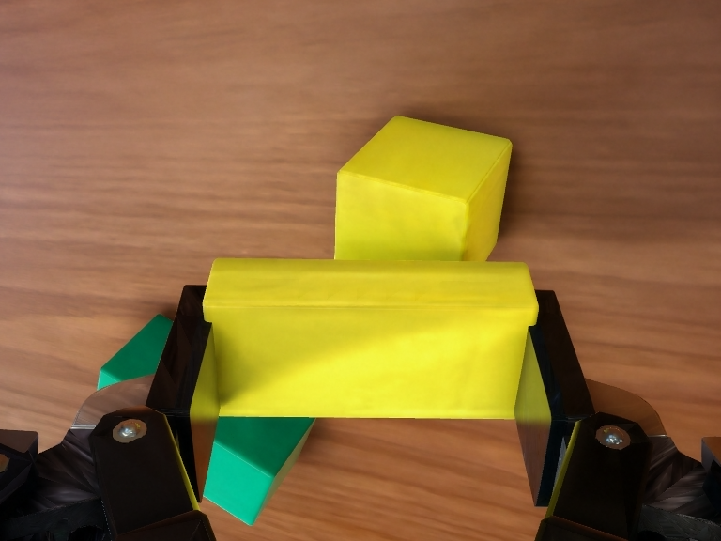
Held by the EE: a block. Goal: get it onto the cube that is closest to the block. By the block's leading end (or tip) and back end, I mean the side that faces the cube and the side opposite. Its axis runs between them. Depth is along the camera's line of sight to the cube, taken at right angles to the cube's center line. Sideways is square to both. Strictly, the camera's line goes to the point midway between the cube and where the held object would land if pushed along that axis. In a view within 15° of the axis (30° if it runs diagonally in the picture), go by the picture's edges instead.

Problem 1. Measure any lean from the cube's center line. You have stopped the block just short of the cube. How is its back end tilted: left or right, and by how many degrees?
Right, 22°

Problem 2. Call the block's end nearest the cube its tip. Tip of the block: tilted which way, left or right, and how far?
22° to the left

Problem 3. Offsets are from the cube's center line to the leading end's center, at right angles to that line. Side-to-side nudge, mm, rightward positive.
-4 mm

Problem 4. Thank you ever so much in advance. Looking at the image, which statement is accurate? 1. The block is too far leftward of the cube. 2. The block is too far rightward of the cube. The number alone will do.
2

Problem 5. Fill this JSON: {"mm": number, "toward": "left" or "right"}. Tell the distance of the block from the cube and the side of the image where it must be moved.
{"mm": 4, "toward": "left"}

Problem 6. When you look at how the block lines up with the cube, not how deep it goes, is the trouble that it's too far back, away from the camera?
Yes
